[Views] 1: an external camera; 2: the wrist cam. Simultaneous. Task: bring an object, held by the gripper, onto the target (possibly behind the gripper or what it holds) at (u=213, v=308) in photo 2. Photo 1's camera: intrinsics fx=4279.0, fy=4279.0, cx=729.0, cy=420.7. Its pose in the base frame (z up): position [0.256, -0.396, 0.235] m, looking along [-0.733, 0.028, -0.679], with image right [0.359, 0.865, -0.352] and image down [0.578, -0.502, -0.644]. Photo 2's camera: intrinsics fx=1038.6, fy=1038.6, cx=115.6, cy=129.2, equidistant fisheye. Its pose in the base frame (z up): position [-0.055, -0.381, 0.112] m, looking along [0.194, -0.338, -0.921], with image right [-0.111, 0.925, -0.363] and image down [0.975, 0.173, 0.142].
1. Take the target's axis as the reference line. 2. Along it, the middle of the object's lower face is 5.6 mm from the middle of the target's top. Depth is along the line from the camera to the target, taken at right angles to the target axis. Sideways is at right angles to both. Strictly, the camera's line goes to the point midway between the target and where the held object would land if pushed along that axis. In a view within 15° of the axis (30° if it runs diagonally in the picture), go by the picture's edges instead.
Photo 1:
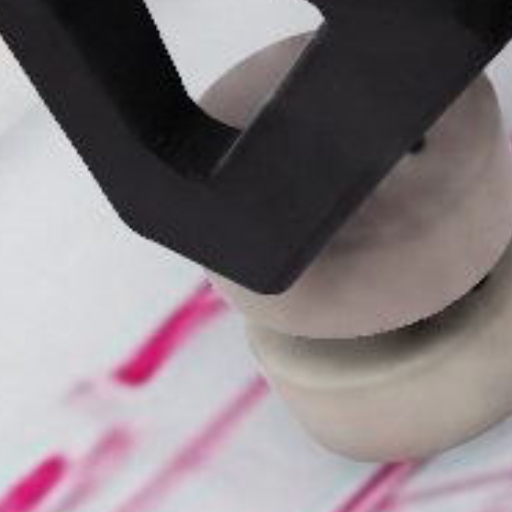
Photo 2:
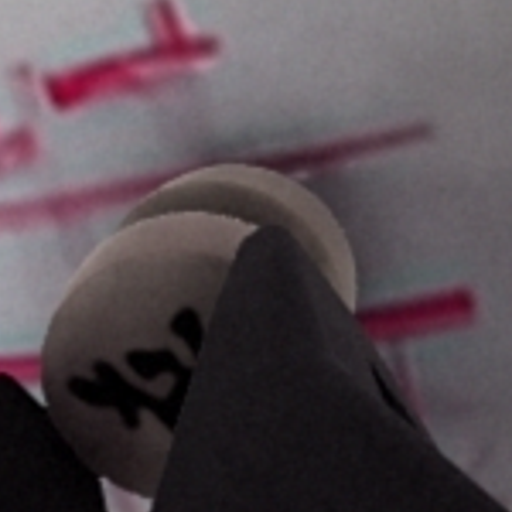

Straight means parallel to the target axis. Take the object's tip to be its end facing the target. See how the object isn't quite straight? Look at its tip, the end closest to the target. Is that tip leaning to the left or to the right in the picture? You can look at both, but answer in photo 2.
Left
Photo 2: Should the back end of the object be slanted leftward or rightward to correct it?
It should be slanted leftward.
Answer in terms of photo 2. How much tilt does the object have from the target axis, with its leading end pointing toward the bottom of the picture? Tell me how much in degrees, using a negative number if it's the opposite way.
-7
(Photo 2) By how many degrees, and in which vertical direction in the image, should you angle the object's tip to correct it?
7° down
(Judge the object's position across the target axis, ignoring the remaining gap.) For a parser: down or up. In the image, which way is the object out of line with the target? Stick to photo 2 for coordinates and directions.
down
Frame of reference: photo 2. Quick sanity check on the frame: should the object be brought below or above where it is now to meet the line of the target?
Above
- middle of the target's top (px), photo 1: (384, 262)
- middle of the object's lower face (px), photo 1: (360, 224)
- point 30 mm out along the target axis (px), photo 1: (226, 2)
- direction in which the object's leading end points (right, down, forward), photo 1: [0.13, 0.67, 0.73]
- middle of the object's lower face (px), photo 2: (196, 336)
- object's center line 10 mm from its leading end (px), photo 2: (183, 387)
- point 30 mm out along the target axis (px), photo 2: (103, 426)
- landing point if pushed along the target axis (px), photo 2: (212, 318)
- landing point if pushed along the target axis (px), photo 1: (388, 270)
